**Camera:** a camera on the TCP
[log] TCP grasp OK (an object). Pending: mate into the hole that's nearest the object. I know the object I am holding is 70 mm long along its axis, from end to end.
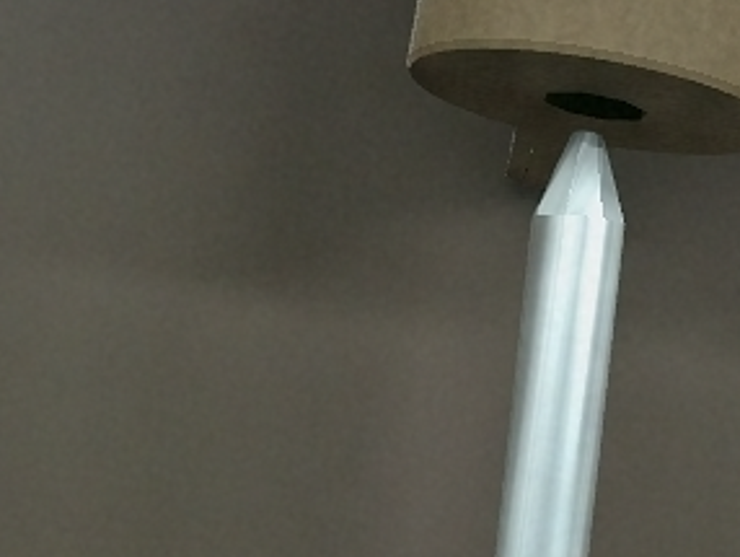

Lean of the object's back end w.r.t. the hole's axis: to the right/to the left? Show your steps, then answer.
Leading end at (587, 132)
30 mm back along its center line: (546, 511)
If it were straight, that would be at (517, 507)
The difference has a component of 28.9 px to the right
At about 12.63 px/mm, that's 28.9 / 12.63 = 2.3 mm
Its back end leans asin(2.3 / 30) = 4° that way, so its leading end points to the left
Answer: right
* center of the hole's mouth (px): (594, 106)
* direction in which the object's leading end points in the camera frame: [0.11, -0.99, -0.04]
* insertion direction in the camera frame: [0.18, -0.98, -0.03]
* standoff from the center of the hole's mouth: 2.2 mm
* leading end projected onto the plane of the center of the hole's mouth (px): (592, 104)
